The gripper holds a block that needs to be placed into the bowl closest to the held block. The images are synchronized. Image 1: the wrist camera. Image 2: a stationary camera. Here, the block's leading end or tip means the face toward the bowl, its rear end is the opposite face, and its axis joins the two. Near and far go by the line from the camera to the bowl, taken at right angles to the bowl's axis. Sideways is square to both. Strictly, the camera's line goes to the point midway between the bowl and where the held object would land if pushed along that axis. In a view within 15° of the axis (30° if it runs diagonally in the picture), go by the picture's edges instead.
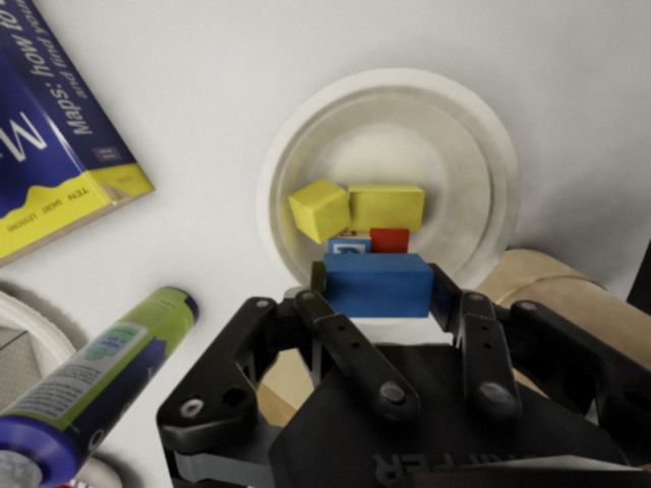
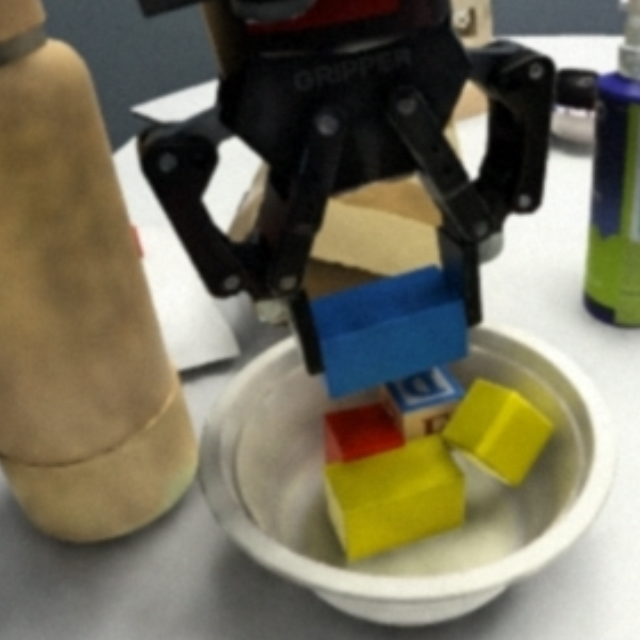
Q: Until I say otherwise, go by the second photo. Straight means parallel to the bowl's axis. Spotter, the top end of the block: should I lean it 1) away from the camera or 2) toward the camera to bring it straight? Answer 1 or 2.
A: 1
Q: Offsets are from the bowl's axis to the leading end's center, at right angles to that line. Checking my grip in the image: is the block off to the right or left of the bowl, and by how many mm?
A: Left, 5.6 mm
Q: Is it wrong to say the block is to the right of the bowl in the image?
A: Yes
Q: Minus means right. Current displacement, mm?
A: 5.6 mm
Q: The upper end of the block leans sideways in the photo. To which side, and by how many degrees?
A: Left, 2.2°
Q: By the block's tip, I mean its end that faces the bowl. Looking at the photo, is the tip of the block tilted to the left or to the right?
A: To the right.
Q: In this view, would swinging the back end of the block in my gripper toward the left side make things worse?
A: Yes
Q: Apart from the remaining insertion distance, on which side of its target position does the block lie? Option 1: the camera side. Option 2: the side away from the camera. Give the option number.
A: 2
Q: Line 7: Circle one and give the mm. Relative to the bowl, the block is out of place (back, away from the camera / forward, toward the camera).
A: Back, away from the camera, 36.6 mm
